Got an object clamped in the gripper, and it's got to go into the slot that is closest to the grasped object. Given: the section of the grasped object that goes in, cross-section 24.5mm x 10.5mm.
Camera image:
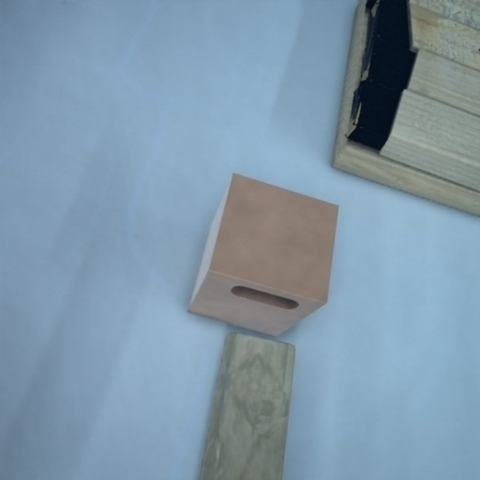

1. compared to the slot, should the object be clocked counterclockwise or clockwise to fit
clockwise
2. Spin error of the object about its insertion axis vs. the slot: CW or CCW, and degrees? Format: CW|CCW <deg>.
CCW 6
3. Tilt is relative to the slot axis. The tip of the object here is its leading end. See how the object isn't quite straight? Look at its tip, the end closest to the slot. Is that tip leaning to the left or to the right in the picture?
Left
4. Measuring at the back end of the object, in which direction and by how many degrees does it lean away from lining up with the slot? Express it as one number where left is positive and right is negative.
-2°
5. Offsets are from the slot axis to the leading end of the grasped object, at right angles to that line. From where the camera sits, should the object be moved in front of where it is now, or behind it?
behind
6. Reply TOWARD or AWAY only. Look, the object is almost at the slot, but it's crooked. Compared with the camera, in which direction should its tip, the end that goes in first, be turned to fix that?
TOWARD
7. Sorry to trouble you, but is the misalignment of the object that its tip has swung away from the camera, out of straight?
Yes
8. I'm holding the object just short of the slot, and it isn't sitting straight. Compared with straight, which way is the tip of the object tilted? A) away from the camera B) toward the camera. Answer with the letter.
A
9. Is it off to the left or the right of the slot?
right
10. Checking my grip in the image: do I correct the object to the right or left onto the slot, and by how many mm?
Left, 1 mm
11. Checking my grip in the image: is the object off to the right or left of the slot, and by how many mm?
Right, 1 mm
